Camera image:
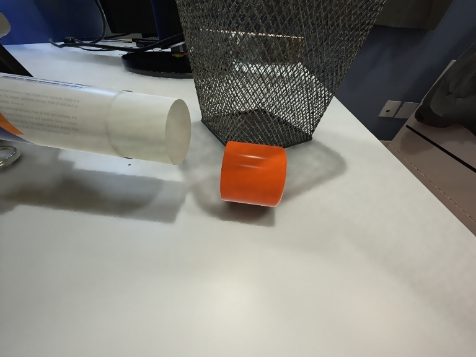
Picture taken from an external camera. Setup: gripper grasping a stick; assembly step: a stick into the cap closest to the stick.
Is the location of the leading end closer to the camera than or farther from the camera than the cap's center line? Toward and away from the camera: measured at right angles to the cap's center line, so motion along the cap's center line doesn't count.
Closer
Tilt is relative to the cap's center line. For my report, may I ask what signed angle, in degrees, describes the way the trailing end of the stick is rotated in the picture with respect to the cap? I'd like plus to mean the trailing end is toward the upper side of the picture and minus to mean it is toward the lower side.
+2°
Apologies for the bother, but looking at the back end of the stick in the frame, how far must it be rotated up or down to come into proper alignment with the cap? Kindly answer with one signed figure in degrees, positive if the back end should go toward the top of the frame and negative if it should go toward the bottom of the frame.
-2°
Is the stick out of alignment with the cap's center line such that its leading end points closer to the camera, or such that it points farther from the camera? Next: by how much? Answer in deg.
2° farther
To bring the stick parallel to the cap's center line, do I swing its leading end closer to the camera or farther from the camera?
Closer
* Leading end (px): (180, 133)
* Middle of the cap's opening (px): (225, 170)
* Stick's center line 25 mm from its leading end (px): (118, 124)
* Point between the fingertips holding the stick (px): (4, 121)
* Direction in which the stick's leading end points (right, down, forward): [0.99, 0.15, -0.03]
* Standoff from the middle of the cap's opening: 17.8 mm
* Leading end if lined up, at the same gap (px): (188, 166)
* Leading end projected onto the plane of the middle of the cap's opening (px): (225, 138)
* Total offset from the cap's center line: 17.9 mm
